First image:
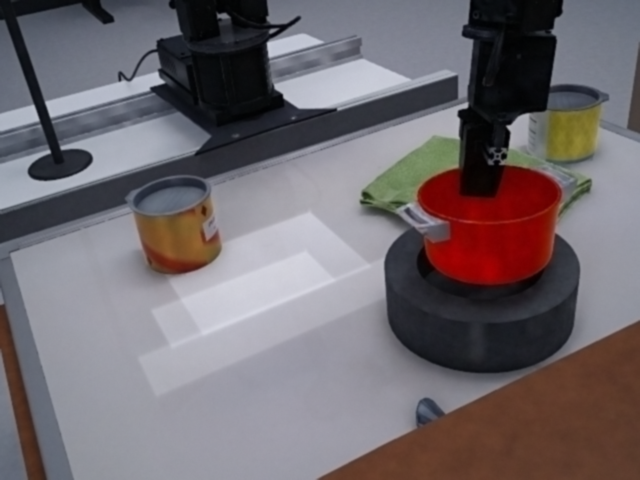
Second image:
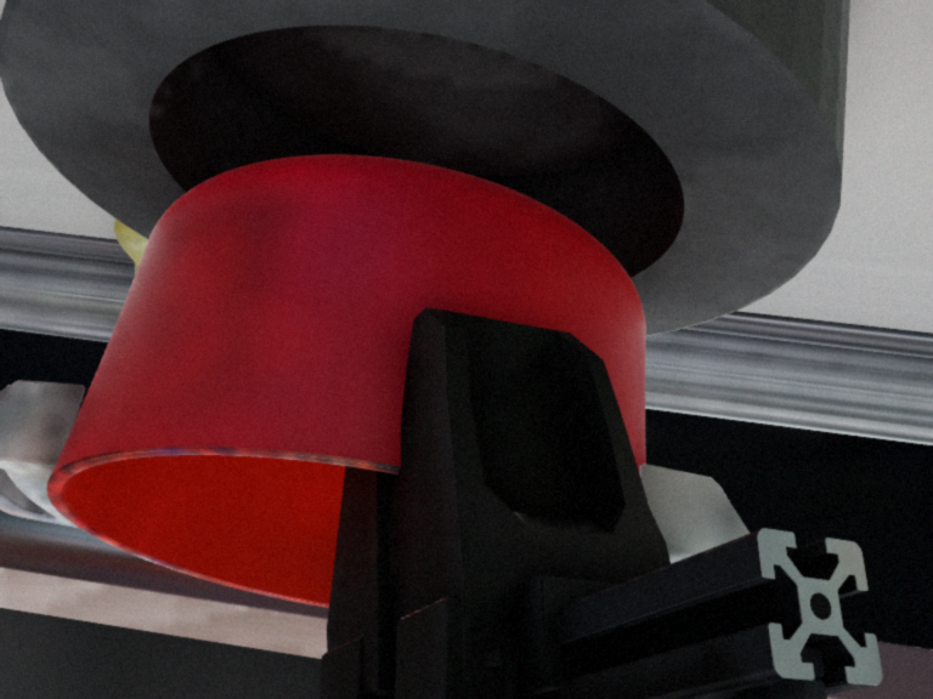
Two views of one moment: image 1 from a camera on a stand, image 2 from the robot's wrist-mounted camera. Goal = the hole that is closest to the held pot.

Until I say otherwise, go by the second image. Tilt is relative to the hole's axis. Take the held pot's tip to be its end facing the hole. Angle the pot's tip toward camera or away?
toward
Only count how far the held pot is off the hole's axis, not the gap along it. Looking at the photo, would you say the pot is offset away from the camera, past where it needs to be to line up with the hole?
Yes
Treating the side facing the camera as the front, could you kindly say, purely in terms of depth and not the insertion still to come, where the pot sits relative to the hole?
Behind it
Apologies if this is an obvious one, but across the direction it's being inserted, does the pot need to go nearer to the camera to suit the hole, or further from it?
nearer
